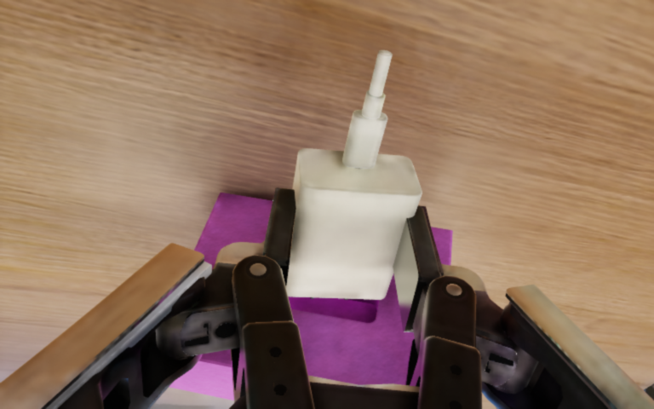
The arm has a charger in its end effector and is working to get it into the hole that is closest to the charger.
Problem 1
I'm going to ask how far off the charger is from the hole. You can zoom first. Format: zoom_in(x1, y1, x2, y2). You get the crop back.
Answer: zoom_in(150, 9, 550, 409)
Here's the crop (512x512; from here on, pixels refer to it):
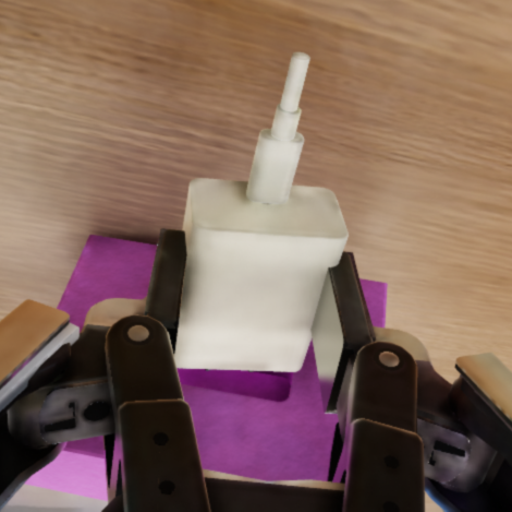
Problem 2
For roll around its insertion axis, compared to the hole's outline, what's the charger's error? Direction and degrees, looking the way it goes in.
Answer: Counterclockwise 16°
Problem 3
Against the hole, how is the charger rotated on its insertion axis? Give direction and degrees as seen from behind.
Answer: Anticlockwise 16°
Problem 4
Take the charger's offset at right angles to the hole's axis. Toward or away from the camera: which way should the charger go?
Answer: Away from the camera
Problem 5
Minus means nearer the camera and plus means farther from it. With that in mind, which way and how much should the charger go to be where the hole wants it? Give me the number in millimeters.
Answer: +4 mm
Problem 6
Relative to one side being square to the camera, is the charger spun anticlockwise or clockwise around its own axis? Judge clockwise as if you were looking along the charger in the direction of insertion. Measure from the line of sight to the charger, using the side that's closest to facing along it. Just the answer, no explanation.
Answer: anticlockwise
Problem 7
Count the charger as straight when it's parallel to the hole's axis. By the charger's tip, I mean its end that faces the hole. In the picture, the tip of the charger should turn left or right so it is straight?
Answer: right
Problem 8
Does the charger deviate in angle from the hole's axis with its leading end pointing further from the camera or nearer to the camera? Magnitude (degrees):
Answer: 8 deg nearer
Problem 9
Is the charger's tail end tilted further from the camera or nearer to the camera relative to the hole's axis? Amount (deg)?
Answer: 8 deg further
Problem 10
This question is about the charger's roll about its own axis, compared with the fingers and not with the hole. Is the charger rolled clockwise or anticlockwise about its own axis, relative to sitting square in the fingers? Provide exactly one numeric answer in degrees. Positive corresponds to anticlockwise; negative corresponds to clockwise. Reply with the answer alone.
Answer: +7
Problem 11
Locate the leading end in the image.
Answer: [228, 363]
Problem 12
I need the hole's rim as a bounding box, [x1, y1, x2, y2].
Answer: [157, 319, 298, 403]
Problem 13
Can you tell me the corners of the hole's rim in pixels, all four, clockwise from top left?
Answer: [175, 319], [298, 341], [288, 403], [157, 379]
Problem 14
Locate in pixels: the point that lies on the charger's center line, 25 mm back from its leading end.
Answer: [243, 301]
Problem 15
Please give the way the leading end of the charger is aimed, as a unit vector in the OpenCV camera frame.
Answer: [-0.16, 0.76, 0.63]
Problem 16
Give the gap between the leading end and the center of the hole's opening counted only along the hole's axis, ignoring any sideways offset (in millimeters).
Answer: 3
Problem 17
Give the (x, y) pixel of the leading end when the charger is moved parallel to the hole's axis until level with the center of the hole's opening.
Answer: [228, 370]
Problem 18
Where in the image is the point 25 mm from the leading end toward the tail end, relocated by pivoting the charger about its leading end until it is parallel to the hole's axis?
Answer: [230, 310]
